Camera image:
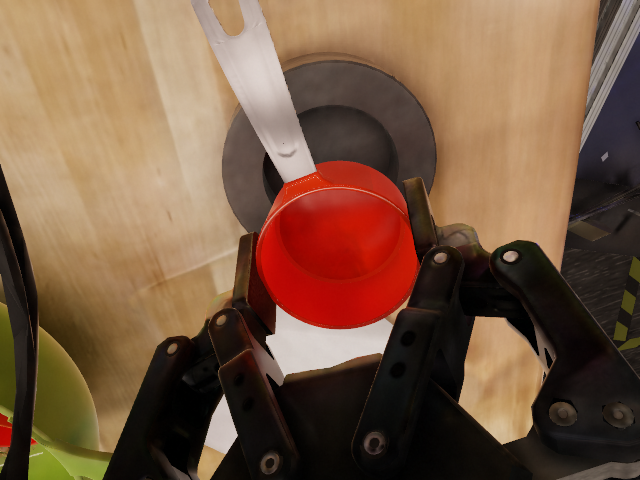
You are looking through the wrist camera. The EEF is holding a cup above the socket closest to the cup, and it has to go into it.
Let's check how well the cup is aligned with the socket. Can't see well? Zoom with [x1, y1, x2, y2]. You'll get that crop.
[180, 40, 490, 350]
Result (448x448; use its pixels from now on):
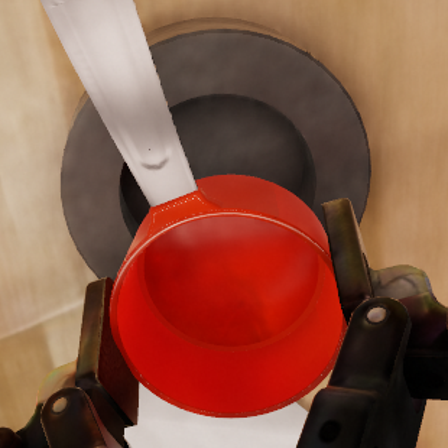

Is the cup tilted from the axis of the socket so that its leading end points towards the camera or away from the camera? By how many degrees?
away, 5.4°

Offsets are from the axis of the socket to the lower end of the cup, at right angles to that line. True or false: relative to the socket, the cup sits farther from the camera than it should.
True

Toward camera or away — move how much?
11.9 mm toward the camera.
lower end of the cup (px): (230, 269)
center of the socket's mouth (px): (218, 193)
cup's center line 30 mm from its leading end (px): (228, 319)
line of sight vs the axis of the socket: 23.3°
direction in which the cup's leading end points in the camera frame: [0.05, -0.45, 0.89]
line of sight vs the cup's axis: 25.4°
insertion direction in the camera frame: [-0.10, -0.50, 0.86]
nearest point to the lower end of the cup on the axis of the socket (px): (231, 231)
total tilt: 9.3°
